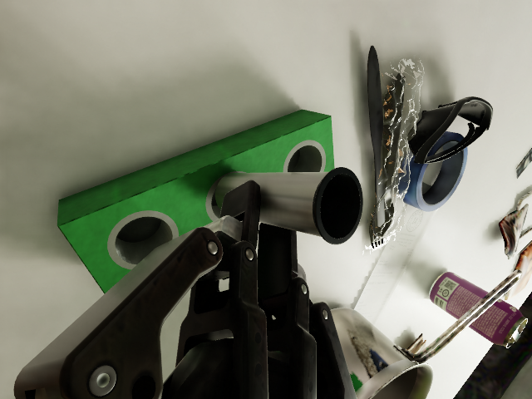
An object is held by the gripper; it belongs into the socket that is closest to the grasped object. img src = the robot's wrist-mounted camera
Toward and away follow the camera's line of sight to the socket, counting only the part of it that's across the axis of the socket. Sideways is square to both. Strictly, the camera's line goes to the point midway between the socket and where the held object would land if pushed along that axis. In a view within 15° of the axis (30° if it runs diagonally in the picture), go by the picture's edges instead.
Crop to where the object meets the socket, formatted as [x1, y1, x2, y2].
[140, 100, 410, 370]
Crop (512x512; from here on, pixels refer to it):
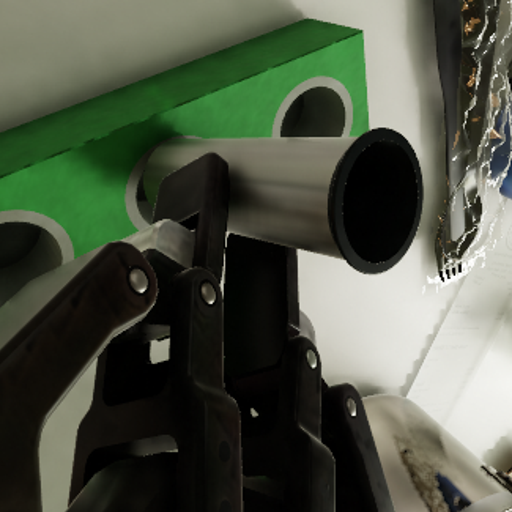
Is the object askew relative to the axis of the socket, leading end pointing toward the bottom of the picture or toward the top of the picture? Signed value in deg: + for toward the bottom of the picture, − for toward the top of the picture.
18
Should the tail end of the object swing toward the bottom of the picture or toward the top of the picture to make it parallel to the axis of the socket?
down
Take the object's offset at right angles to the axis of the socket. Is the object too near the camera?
Yes
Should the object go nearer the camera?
No
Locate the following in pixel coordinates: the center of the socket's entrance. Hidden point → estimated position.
(179, 189)
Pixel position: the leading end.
(177, 178)
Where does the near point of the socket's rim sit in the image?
(148, 164)
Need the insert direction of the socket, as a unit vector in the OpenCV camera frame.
[-0.52, -0.37, 0.77]
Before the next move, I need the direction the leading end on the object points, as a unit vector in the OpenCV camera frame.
[-0.64, -0.08, 0.76]
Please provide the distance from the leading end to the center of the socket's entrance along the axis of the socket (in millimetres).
5.0
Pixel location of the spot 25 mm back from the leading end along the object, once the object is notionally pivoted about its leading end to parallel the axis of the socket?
(213, 208)
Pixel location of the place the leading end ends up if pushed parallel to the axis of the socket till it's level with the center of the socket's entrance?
(171, 173)
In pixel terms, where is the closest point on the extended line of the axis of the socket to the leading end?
(185, 195)
